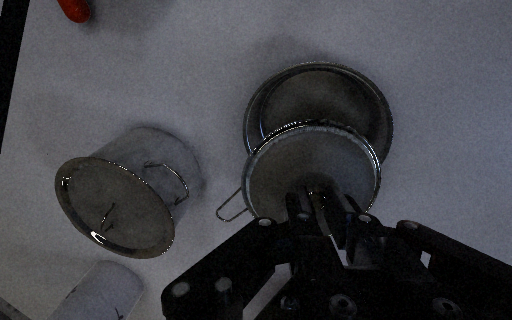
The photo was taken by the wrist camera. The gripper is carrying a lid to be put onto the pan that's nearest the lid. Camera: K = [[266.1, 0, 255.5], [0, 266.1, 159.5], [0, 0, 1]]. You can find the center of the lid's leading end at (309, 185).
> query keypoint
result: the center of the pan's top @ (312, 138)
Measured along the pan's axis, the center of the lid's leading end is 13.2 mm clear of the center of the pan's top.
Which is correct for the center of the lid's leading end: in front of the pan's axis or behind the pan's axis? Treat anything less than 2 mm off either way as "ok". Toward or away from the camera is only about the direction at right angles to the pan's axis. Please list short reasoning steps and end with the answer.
Leading end at (309, 185), pan at (312, 138)
Gap along the axis ≈ 13.2 mm
Pushed straight on, it lands at (310, 175)
Its miss has a component of 37.1 px away from the viewer
Scale that way ≈ 1.24 px/mm
Offset = 37.1 / 1.24 = 29.9 mm
Final answer: behind
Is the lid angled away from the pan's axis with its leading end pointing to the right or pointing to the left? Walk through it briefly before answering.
Leading end at (309, 185)
20 mm back along its center line: (314, 202)
If it were straight, that would be at (308, 204)
The difference has a component of 6.5 px to the right
At about 1.64 px/mm, that's 6.5 / 1.64 = 4.0 mm
Its rear end leans asin(4.0 / 20) = 12° that way, so its leading end points to the left
Final answer: left
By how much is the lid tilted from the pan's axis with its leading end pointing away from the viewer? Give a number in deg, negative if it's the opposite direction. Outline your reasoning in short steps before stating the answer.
Leading end at (309, 185)
20 mm back along its center line: (314, 202)
If it were straight, that would be at (308, 204)
The difference has a component of 2.3 px toward the viewer
At about 1.25 px/mm, that's 2.3 / 1.25 = 1.8 mm
Its rear end leans asin(1.8 / 20) = 5° that way, so its leading end points away from the viewer
Final answer: 5
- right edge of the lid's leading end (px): (379, 186)
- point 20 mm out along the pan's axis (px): (311, 152)
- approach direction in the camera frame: [0.22, -0.50, 0.84]
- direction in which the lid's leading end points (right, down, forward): [0.02, -0.43, 0.90]
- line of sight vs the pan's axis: 25°
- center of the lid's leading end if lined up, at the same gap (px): (311, 147)
